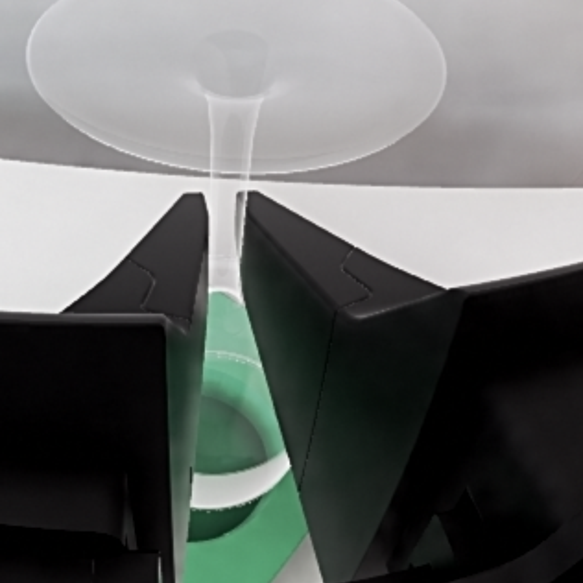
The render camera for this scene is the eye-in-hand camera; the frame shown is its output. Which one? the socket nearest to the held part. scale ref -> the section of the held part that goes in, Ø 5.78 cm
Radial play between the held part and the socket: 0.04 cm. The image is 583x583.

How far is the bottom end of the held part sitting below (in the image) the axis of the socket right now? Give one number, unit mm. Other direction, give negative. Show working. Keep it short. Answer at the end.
Leading end at (208, 428), socket at (188, 451)
Gap along the axis ≈ 5.4 mm
Pushed straight in, it lands at (207, 432)
Its miss has a component of 19.5 px up in the image
Scale that way ≈ 3.0 px/mm
Offset = 19.5 / 3.0 = 6.5 mm
Answer: -6.5
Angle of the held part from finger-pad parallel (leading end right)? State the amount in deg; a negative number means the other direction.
0
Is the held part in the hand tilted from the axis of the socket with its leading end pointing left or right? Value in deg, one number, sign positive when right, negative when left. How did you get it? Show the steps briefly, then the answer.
Leading end at (208, 428)
50 mm back along its center line: (217, 350)
If it were straight, that would be at (220, 382)
The difference has a component of 2.0 px left
At about 4.42 px/mm, that's 2.0 / 4.42 = 0.5 mm
Its top leans asin(0.5 / 50) = 1° that way, so its leading end points right
Answer: +1
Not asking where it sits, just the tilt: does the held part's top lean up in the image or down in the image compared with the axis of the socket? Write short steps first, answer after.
Leading end at (208, 428)
50 mm back along its center line: (217, 350)
If it were straight, that would be at (220, 382)
The difference has a component of 33.1 px up in the image
At about 4.02 px/mm, that's 33.1 / 4.02 = 8.2 mm
Its top leans asin(8.2 / 50) = 9° that way, so its leading end points down in the image
Answer: Up
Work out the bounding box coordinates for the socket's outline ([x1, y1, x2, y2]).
[92, 366, 284, 541]
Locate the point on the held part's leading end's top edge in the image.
(205, 354)
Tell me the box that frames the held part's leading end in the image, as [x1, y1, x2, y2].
[118, 354, 298, 511]
